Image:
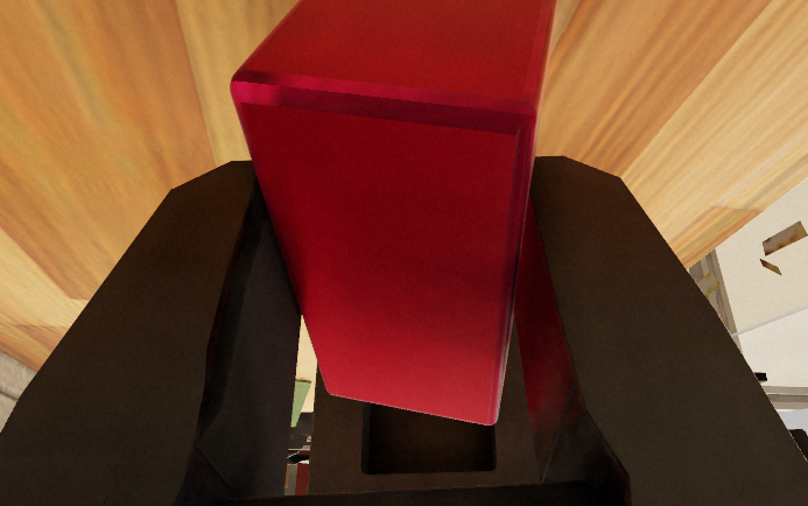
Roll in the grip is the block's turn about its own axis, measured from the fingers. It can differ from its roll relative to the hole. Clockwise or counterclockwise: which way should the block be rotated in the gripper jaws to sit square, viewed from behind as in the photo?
Counterclockwise
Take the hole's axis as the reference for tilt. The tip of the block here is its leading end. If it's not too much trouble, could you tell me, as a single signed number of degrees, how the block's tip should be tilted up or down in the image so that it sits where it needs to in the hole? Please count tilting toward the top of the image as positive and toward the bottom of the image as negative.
+15°
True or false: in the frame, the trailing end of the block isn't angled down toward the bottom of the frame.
True
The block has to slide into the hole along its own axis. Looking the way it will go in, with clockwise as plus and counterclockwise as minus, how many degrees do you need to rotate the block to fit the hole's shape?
-13°
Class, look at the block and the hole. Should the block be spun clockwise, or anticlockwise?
anticlockwise
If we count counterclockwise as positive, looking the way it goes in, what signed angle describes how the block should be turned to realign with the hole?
13°
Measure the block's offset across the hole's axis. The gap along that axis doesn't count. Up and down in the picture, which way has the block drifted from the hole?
Up
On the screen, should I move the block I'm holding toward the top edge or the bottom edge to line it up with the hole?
bottom
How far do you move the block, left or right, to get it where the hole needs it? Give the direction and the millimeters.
1.8 mm left
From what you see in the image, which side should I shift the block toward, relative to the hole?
The left
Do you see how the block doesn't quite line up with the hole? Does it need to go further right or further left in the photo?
It needs to go further left.
